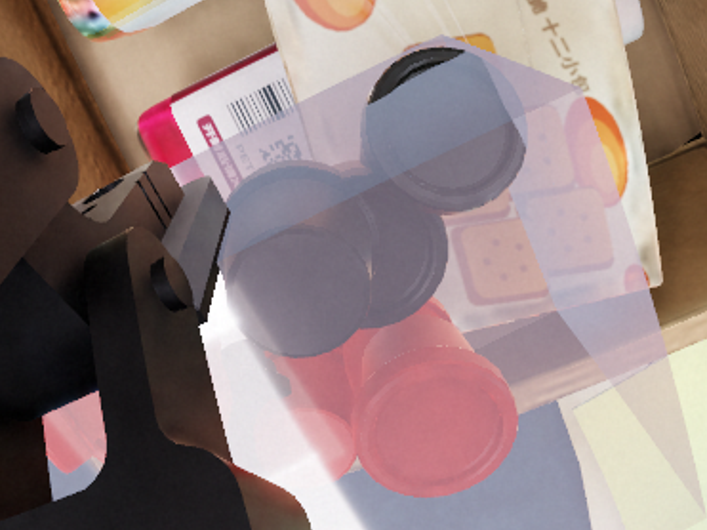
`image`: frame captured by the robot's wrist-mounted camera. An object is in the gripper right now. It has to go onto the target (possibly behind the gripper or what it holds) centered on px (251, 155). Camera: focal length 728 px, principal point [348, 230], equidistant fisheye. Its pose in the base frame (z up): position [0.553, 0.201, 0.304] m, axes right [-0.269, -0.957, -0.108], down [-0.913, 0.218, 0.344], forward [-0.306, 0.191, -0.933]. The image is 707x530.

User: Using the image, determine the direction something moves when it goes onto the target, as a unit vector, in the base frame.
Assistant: [0.00, 0.00, -1.00]

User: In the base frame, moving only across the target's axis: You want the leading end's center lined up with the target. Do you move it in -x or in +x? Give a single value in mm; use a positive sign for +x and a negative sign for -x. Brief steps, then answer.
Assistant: Move right ≈ -31.6 mm, along [-0.27, -0.96, 0.00]
Move down in the image ≈ -10.4 mm, along [-0.96, 0.27, 0.00]
x: -31.6 × -0.27 + -10.4 × -0.96 = 18.5 mm
=> 18.5

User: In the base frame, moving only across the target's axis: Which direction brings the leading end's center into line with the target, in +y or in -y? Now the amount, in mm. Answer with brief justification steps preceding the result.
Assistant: Move right ≈ -31.6 mm, along [-0.27, -0.96, 0.00]
Move down in the image ≈ -10.4 mm, along [-0.96, 0.27, 0.00]
y: -31.6 × -0.96 + -10.4 × 0.27 = 27.5 mm
=> 27.5 mm +y

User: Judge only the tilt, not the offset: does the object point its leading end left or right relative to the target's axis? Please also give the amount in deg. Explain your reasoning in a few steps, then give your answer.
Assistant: Leading end at [306, 276]
50 mm back along its center line: [312, 383]
If it were straight, that would be at [263, 385]
The difference has a component of 48.6 px right
At about 5.38 px/mm, that's 48.6 / 5.38 = 9.0 mm
Its back end leans asin(9.0 / 50) = 10° that way, so its leading end points left
=> 10° left

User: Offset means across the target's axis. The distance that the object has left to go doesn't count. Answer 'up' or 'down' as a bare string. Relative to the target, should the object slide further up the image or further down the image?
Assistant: up

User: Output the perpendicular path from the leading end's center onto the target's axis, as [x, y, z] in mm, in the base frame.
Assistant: [18.6, 27.6, 0.0]

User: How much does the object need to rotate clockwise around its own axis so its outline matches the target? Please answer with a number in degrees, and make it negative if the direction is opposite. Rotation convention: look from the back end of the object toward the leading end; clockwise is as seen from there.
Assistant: 1

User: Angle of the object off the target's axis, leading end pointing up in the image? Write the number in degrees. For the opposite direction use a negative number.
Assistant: -1

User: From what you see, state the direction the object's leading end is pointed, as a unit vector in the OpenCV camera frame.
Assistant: [-0.07, -0.33, 0.94]

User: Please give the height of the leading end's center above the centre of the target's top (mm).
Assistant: 76.2

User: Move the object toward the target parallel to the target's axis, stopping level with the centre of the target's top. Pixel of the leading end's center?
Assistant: [342, 186]

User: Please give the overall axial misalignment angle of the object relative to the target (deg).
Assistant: 10
